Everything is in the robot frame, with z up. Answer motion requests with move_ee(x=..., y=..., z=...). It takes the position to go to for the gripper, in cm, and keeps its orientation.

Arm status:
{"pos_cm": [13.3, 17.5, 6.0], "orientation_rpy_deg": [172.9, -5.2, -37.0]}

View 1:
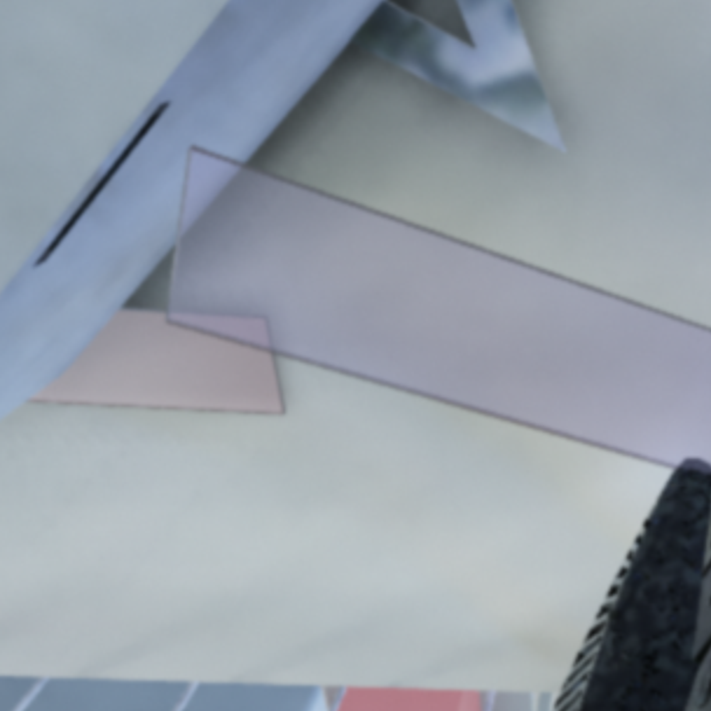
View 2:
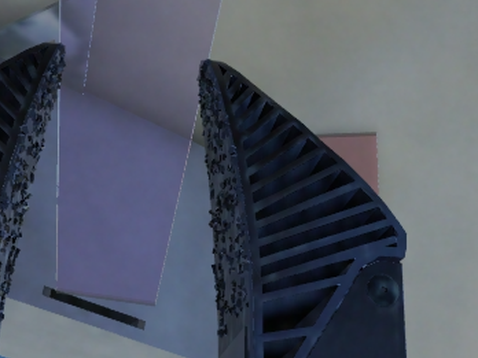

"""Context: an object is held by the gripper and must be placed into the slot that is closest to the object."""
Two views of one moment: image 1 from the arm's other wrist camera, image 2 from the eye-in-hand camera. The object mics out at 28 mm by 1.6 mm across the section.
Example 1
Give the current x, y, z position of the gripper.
[13.3, 17.5, 6.0]

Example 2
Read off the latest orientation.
[172.9, -5.2, -37.0]
